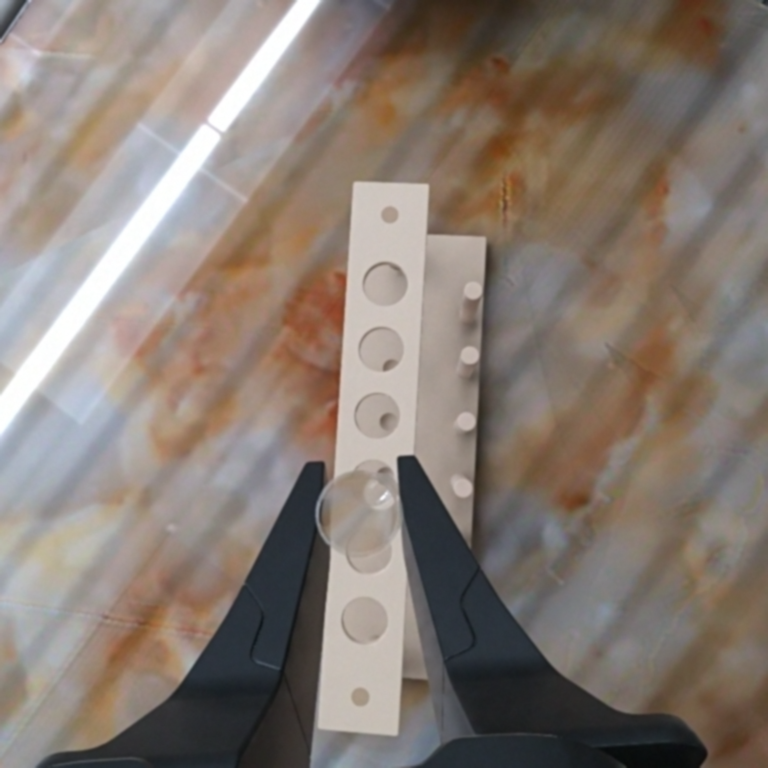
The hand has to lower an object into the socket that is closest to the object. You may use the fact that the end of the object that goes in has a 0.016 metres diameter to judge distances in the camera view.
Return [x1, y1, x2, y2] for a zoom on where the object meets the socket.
[350, 410, 480, 540]
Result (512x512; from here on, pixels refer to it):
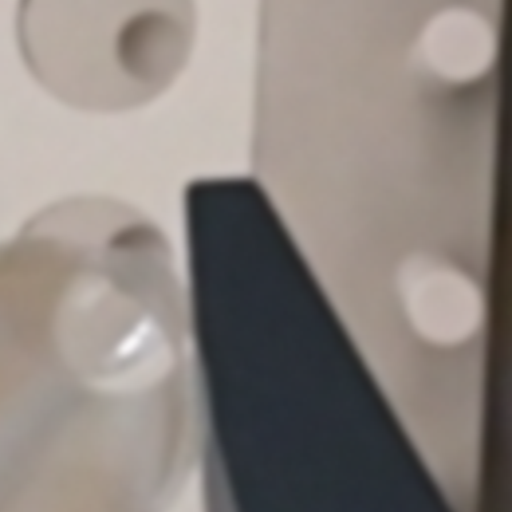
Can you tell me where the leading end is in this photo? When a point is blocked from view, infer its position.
(120, 324)
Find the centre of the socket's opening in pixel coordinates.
(92, 288)
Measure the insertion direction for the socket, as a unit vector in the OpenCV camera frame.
[0.07, 0.09, 0.99]
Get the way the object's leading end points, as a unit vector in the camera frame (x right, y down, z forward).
[0.02, 0.12, 0.99]
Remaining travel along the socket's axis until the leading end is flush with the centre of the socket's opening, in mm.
Unclear from nearly end-on: roughly 0 to 17 mm. A look from the side would settle it.
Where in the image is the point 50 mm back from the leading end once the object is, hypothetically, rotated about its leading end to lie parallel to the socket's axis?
(79, 358)
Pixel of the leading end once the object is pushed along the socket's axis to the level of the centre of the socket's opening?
(122, 323)
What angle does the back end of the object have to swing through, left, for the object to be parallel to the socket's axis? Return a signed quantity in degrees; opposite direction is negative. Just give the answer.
3
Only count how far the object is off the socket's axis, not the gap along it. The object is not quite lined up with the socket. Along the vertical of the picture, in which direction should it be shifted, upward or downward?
Upward
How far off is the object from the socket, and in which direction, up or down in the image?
3.7 mm down
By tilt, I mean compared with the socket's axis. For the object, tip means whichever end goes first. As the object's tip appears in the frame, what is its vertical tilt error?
Tip tilted down
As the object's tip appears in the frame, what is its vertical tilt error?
Tip tilted down
